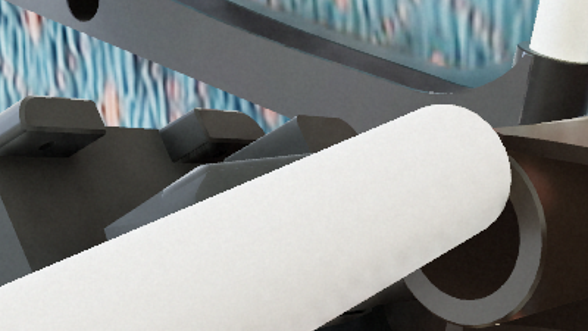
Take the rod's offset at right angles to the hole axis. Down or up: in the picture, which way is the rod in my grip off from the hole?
up
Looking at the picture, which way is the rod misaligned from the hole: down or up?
Up
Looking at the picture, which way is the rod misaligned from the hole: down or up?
Up
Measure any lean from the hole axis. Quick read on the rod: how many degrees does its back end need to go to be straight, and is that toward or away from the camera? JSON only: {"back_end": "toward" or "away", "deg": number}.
{"back_end": "away", "deg": 9}
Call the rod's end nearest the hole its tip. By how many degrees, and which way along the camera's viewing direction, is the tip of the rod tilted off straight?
9° away from the camera
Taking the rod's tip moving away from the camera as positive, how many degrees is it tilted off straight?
9°
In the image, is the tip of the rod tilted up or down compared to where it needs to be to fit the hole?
up
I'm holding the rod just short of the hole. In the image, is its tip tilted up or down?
Up
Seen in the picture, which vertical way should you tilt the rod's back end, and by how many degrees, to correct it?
Up, 9°
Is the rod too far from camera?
No
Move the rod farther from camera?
Yes
